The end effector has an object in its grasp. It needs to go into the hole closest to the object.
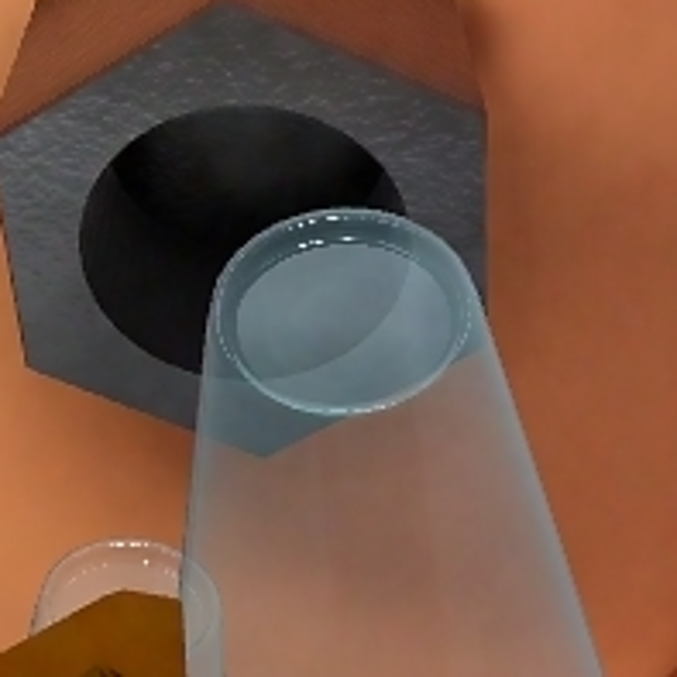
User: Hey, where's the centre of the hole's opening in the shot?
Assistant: (244,249)

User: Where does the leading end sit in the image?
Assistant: (343,315)

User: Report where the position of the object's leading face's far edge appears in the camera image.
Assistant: (343,415)

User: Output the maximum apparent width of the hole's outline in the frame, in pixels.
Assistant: 332 px

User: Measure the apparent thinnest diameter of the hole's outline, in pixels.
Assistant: 274 px

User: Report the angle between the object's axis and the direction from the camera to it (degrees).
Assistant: 42 degrees

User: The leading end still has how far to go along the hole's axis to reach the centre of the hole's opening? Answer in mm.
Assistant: 2 mm

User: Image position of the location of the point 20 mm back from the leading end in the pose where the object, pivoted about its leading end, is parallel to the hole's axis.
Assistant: (356,492)

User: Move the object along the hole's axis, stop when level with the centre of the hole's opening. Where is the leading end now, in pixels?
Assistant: (341,298)

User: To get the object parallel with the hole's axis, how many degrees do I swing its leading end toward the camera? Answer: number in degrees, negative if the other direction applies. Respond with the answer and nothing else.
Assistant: -3

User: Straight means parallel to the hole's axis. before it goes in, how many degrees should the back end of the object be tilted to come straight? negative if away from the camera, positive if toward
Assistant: +3°

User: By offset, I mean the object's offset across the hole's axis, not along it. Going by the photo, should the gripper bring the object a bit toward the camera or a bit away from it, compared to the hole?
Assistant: A bit toward the camera, 6 mm.

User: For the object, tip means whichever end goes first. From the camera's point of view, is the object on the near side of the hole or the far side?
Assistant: The far side.
